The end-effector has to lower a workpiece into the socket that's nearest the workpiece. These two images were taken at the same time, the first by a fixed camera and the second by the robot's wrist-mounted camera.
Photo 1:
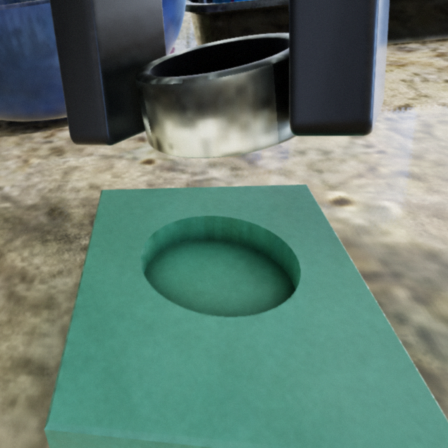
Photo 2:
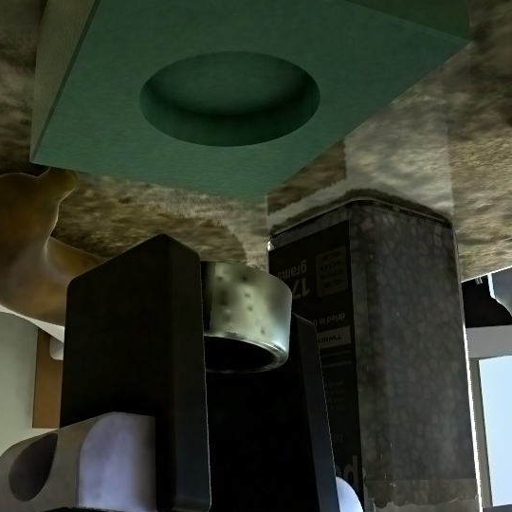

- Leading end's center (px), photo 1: [224, 126]
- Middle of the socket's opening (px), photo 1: [215, 258]
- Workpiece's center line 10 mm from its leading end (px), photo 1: [216, 61]
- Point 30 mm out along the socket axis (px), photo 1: [220, 117]
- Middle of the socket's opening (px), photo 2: [229, 105]
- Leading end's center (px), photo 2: [217, 289]
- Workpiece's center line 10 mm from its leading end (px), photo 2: [211, 348]
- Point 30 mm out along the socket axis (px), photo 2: [230, 279]
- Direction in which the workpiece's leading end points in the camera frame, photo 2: [0.10, -0.94, 0.33]
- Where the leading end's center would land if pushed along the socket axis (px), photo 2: [217, 118]
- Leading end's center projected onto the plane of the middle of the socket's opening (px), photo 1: [219, 275]
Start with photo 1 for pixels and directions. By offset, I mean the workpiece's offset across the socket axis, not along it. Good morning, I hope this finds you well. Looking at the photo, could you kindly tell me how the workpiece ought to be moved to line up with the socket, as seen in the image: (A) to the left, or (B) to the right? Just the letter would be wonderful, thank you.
A
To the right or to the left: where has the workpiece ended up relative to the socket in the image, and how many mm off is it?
To the right, 1 mm
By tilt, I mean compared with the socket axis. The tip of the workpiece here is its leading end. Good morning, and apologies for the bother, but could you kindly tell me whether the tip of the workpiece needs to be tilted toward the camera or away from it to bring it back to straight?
Away
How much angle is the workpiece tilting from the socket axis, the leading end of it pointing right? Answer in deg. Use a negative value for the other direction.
+8
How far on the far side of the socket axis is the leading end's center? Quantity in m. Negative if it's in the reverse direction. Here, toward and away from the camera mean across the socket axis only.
-0.005
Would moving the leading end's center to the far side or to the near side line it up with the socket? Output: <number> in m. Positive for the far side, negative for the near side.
+0.005
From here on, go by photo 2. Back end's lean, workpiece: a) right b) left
b
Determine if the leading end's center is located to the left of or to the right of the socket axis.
Left
